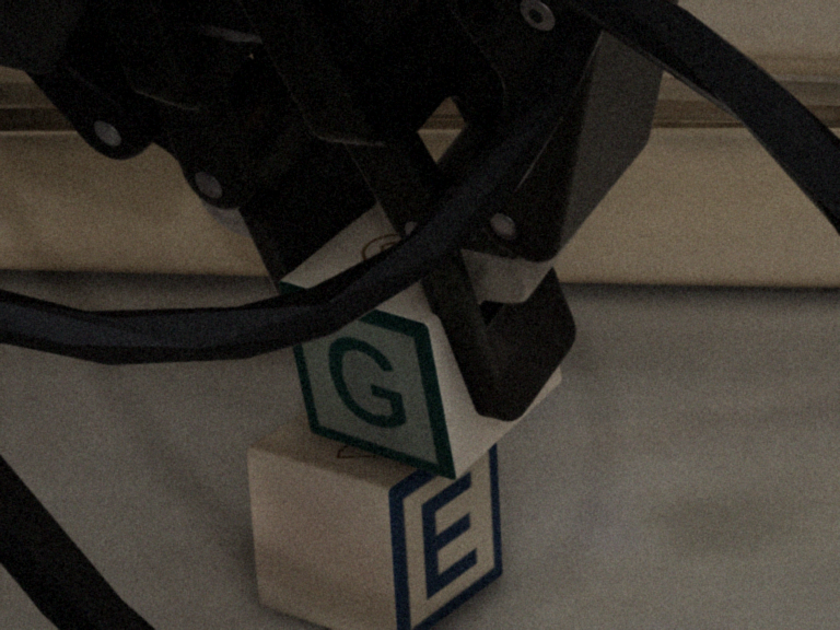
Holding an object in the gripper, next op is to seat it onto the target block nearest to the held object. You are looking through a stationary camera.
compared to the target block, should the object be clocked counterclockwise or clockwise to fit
counterclockwise

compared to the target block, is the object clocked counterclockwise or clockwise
clockwise

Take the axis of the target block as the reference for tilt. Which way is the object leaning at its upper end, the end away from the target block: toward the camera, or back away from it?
Toward the camera

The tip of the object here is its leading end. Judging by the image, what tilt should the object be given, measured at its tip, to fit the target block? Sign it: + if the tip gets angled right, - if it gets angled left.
-6°

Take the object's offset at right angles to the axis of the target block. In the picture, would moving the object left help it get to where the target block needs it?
Yes

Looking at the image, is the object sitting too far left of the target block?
No

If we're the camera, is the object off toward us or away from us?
toward us

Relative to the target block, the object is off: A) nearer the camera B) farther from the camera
A
